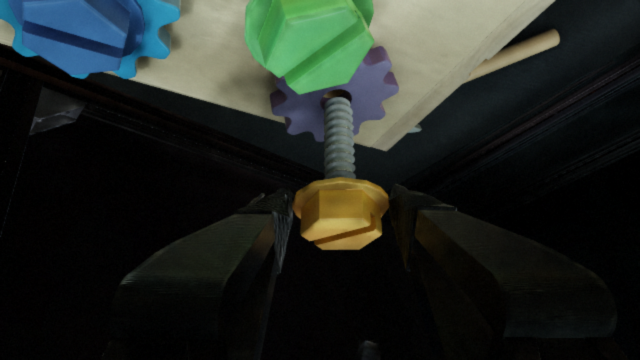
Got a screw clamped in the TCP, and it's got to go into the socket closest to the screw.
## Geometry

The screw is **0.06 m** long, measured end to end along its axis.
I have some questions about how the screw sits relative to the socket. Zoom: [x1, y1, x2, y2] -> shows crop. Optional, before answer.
[260, 40, 400, 180]
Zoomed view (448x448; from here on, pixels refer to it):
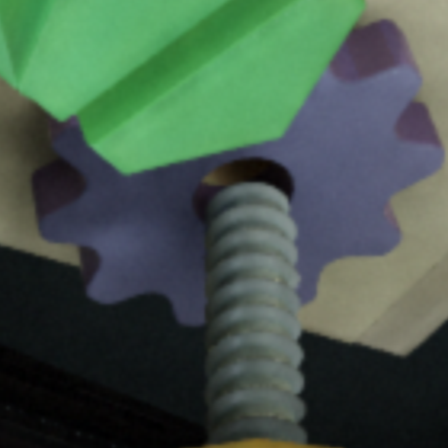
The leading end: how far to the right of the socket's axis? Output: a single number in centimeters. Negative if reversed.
0.01
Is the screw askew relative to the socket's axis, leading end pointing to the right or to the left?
right
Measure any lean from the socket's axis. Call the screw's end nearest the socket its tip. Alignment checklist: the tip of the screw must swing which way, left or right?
left
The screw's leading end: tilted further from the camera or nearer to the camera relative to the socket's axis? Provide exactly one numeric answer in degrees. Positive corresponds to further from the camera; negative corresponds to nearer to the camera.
3.1
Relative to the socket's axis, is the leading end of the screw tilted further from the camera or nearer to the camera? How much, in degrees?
further, 3.1 deg
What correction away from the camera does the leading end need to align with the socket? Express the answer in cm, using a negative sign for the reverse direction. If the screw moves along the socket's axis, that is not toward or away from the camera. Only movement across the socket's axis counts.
-0.05
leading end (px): [247, 208]
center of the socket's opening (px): [243, 196]
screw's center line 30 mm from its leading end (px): [251, 395]
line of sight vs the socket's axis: 47.7 deg
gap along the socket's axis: 0.18 cm
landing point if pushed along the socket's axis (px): [244, 198]
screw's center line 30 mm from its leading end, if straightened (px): [299, 394]
